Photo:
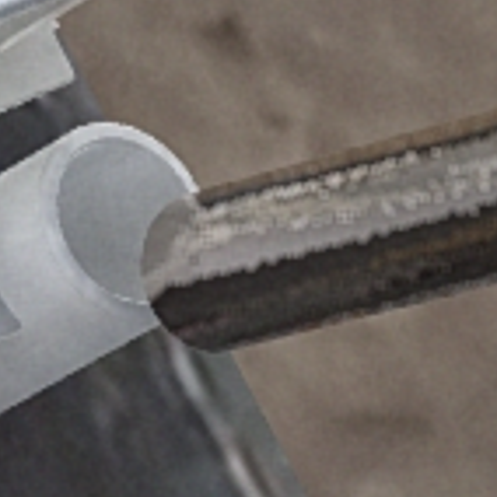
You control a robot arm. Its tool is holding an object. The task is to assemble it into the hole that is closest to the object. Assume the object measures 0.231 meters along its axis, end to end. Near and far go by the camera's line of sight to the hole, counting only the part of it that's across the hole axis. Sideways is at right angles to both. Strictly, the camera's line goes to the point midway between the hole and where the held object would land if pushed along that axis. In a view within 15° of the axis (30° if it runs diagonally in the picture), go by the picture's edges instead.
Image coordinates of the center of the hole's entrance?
[129, 219]
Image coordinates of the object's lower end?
[209, 272]
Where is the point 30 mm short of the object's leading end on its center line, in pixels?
[386, 225]
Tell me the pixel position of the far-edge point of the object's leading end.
[269, 239]
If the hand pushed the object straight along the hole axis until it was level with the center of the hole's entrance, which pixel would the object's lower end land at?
[189, 283]
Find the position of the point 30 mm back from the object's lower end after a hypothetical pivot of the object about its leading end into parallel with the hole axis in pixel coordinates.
[395, 167]
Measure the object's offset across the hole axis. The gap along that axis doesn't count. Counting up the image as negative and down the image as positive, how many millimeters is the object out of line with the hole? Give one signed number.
+8.2 mm
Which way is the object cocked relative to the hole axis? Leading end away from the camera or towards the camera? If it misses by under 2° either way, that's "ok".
away
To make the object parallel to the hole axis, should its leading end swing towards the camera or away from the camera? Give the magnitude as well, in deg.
towards, 8°
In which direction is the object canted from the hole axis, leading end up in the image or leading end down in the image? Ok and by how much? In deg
up, 8°
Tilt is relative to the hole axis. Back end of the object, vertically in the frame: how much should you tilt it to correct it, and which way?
8°, up
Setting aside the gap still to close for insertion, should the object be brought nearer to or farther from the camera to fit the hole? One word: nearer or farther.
nearer
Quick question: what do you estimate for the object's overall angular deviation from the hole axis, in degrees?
11°
